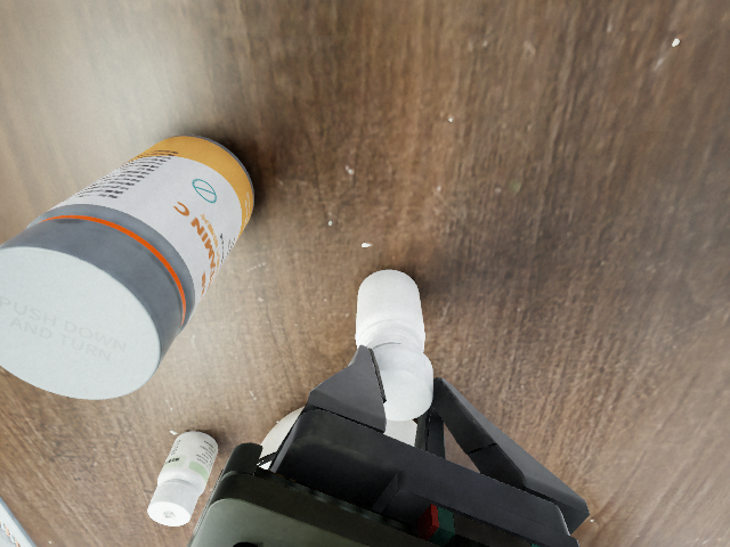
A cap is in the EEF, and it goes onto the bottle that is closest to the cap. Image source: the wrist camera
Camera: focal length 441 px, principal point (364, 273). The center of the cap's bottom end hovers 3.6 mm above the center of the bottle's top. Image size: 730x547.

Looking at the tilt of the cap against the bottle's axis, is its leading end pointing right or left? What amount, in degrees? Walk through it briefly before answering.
Leading end at (397, 370)
10 mm back along its center line: (396, 387)
If it were straight, that would be at (398, 387)
The difference has a component of 2.4 px left
At about 2.47 px/mm, that's 2.4 / 2.47 = 1.0 mm
Its tail end leans asin(1.0 / 10) = 6° that way, so its leading end points right
So: 6 deg right

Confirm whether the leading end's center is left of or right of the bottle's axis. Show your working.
Leading end at (397, 370), bottle at (391, 364)
Gap along the axis ≈ 3.6 mm
Pushed straight on, it lands at (397, 364)
Its miss has a component of 6.0 px right
Scale that way ≈ 2.32 px/mm
Offset = 6.0 / 2.32 = 2.6 mm
So: Right

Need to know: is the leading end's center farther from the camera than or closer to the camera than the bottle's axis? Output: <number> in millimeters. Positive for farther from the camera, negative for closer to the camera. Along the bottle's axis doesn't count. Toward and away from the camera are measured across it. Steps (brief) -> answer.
Leading end at (397, 370), bottle at (391, 364)
Gap along the axis ≈ 3.6 mm
Pushed straight on, it lands at (397, 364)
Its miss has a component of 0.0 px closer to the camera
Scale that way ≈ 1.73 px/mm
Offset = 0.0 / 1.73 = 0.0 mm
So: 0.0
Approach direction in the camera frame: [0.02, -0.52, 0.86]
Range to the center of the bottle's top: 19.5 cm
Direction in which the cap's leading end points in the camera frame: [0.12, -0.52, 0.85]
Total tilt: 5 deg
